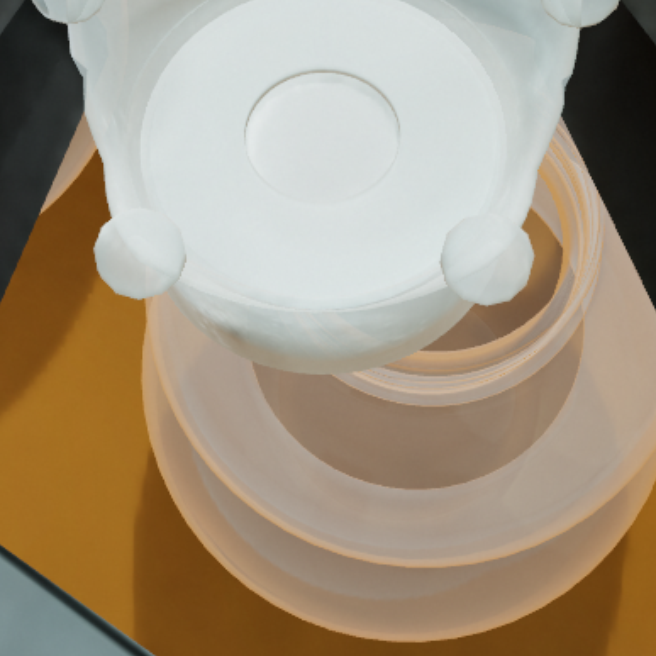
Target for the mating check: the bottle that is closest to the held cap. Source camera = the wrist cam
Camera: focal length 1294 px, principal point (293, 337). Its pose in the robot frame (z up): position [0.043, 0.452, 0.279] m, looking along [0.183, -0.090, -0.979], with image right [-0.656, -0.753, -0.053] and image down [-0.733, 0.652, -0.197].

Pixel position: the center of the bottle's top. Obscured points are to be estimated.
(433, 205)

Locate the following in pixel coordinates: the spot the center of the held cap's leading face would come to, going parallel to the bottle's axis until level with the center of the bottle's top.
(325, 218)

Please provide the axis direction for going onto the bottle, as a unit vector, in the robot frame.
[0.00, 0.00, -1.00]

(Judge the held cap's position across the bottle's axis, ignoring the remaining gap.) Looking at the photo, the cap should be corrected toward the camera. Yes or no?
No

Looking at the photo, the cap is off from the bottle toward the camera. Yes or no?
Yes

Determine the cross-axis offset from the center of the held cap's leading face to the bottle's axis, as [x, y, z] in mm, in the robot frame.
[-6.8, -9.8, 0.0]

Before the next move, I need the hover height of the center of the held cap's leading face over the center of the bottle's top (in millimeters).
5

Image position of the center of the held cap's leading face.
(324, 205)

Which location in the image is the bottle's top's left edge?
(266, 199)

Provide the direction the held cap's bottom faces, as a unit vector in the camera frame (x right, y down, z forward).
[0.04, 0.36, 0.93]

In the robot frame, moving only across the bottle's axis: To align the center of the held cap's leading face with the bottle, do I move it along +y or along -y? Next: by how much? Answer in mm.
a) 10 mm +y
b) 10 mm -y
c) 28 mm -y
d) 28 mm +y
b

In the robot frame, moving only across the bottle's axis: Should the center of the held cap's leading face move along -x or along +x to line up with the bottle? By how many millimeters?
7 mm -x

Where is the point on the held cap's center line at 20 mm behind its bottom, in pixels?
(321, 105)

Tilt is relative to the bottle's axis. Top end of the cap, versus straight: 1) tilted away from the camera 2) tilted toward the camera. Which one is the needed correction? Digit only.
2

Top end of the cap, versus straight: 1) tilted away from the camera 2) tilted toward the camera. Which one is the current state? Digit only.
1
